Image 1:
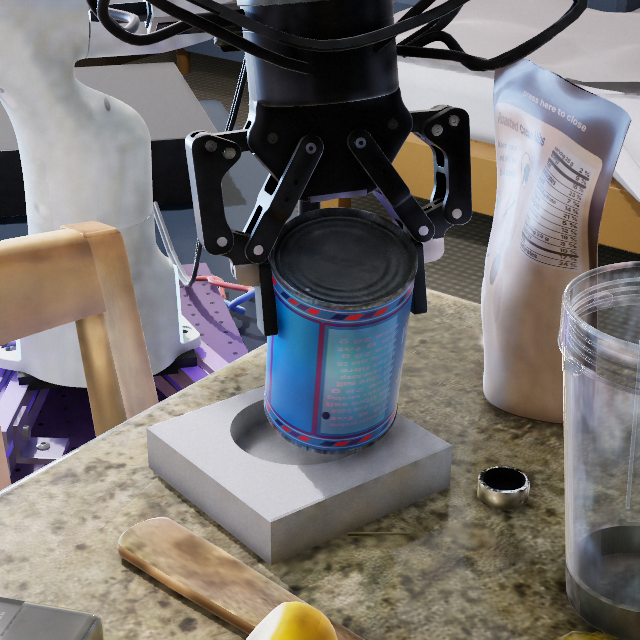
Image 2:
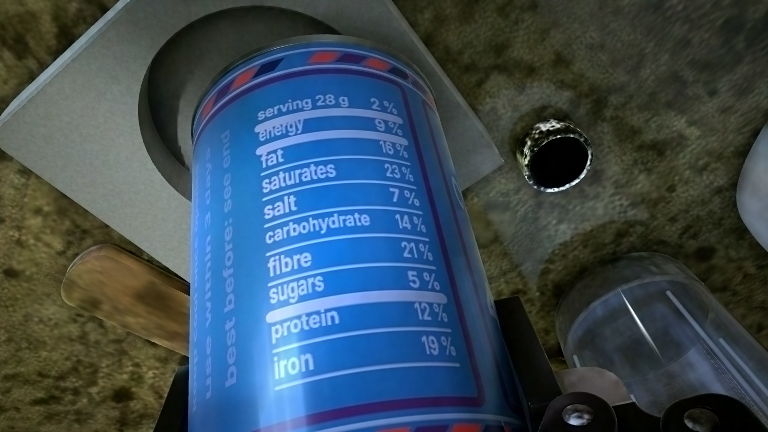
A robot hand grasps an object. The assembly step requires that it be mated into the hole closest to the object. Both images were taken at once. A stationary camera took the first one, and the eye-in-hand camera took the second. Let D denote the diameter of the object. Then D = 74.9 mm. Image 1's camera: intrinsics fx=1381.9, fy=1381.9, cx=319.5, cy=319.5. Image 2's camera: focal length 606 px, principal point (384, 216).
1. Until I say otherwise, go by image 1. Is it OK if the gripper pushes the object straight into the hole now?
No. Tilt the object's tail end 3.0° left and 18.8° to the far side, pivoting on its leading end. Move the object 16.4 mm left and 4.6 mm to the near side. Then guide it straight in.
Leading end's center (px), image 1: (330, 403)
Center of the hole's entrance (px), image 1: (301, 427)
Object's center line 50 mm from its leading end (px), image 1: (336, 340)
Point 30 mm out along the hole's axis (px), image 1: (301, 380)
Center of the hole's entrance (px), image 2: (267, 128)
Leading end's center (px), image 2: (318, 132)
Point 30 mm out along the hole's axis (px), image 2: (263, 177)
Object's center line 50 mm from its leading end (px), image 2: (337, 272)
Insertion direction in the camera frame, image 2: [-0.12, -0.59, 0.80]
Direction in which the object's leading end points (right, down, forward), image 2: [-0.16, -0.81, 0.56]
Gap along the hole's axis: 12.9 mm
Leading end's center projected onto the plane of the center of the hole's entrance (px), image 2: (316, 113)
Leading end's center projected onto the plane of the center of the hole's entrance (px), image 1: (330, 423)

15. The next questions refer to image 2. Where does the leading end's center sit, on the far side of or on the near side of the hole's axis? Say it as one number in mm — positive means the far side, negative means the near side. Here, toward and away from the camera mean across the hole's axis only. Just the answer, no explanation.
-5.6

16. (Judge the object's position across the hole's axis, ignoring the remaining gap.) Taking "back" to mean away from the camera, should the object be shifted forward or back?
back

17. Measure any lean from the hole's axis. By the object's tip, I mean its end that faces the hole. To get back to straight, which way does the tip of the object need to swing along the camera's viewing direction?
Away from the camera
